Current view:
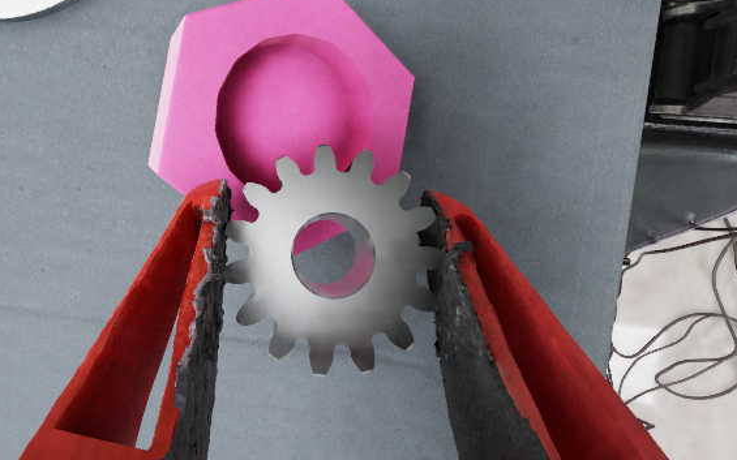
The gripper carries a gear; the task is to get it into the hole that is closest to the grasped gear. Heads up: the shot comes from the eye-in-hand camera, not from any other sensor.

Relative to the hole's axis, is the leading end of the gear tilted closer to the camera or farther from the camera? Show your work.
Leading end at [324, 251]
20 mm back along its center line: [330, 254]
If it were straight, that would be at [367, 276]
The difference has a component of 35.9 px closer to the camera
At about 4.35 px/mm, that's 35.9 / 4.35 = 8.3 mm
Its back end leans asin(8.3 / 20) = 25° that way, so its leading end points farther from the camera
Answer: Farther

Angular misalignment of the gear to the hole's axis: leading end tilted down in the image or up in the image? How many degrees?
Down, 7°

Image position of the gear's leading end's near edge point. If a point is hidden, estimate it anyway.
[238, 233]

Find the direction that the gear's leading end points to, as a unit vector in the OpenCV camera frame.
[0.01, 0.20, 0.98]

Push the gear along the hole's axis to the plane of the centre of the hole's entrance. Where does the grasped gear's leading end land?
[298, 236]

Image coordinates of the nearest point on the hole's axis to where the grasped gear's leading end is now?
[326, 119]
